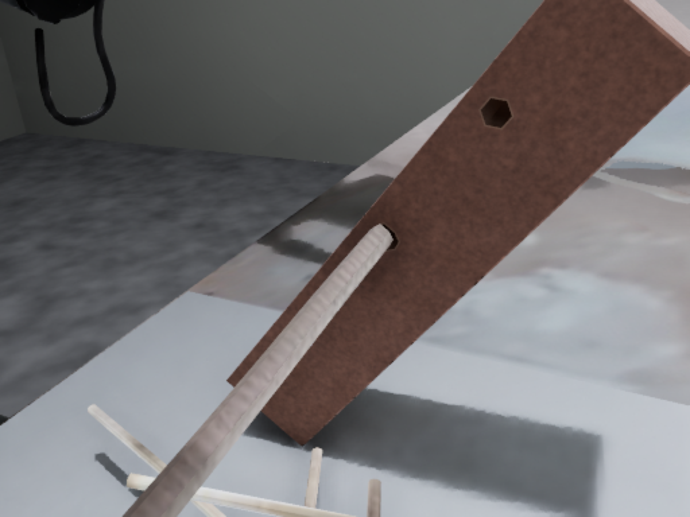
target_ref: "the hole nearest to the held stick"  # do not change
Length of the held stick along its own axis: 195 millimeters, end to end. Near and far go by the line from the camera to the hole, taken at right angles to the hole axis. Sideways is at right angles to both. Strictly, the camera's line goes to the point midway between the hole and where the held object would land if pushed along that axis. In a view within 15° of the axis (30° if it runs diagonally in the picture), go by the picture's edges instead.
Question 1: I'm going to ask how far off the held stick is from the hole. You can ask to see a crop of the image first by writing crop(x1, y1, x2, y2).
crop(320, 180, 460, 320)
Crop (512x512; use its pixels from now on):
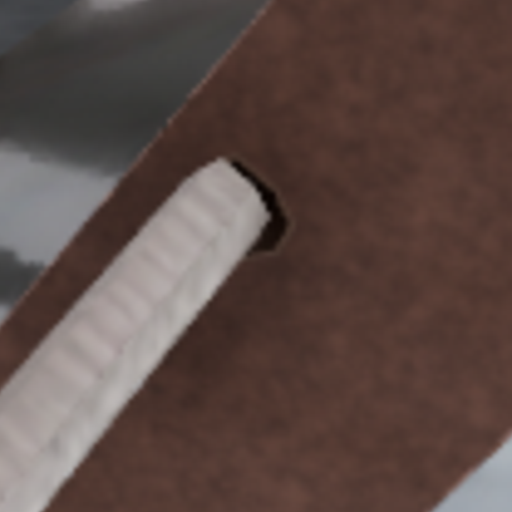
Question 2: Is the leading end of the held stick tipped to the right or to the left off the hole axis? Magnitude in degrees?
Left, 0.1°
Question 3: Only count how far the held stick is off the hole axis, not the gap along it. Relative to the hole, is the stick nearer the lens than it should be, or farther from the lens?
Nearer
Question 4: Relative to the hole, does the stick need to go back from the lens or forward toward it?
Back from the lens, 2.9 mm.
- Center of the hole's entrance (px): (235, 216)
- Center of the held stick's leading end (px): (221, 209)
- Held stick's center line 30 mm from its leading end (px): (56, 406)
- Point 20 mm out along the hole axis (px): (136, 337)
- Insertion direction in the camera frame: [0.38, -0.42, 0.82]
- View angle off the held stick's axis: 31.3°
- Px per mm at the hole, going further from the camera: 11.7
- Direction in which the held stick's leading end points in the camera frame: [0.38, -0.42, 0.82]
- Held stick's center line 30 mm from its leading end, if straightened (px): (56, 406)
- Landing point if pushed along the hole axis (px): (245, 180)
